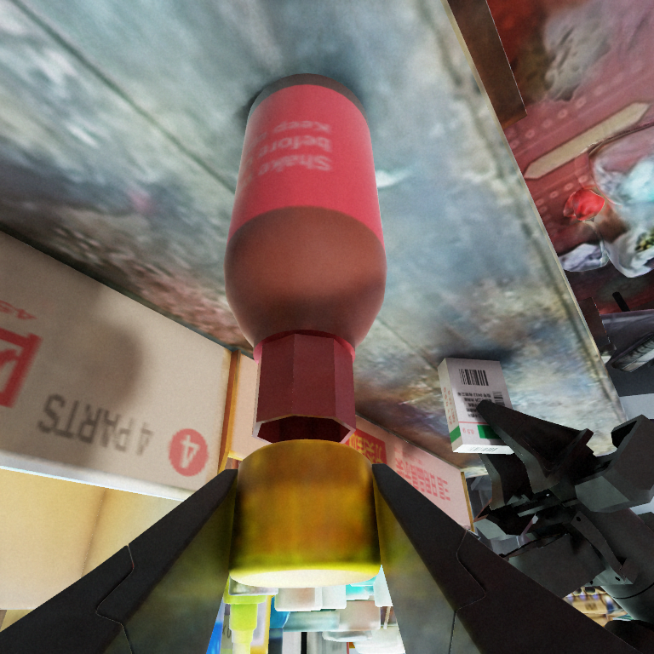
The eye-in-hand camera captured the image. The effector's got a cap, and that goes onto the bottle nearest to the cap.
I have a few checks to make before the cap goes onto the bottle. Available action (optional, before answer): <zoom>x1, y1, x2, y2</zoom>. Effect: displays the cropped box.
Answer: <zoom>190, 370, 450, 630</zoom>
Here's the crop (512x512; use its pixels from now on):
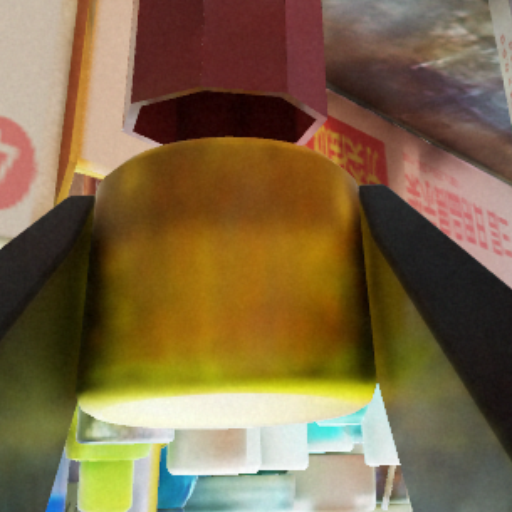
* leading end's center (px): [228, 182]
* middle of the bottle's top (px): [223, 125]
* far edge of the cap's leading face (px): [227, 221]
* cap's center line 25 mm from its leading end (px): [227, 398]
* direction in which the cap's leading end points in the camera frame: [-0.03, -0.79, 0.61]
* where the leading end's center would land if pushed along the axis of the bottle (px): [229, 125]
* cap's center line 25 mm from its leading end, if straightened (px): [225, 400]
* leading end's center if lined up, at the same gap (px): [222, 182]

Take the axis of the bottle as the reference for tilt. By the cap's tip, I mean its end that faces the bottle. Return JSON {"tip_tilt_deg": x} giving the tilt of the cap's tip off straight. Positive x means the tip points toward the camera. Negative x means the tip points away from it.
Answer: {"tip_tilt_deg": -4}

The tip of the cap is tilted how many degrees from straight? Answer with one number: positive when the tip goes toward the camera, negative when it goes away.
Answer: -4°

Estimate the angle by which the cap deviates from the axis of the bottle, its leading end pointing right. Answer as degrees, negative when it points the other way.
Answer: -1

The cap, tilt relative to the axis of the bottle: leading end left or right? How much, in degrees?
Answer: left, 1°
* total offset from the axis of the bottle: 0.8 mm
